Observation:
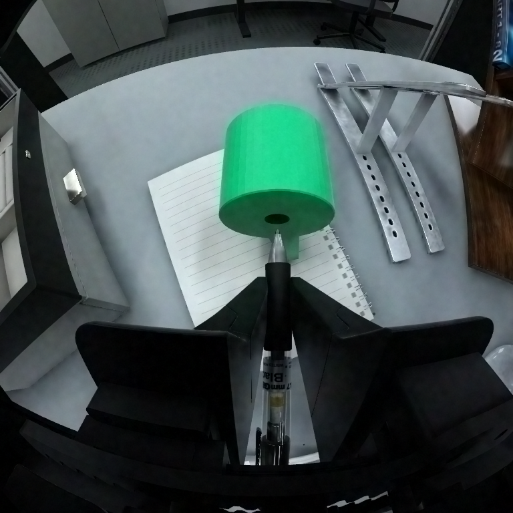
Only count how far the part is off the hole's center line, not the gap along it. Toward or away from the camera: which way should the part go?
Away from the camera

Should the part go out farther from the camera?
Yes
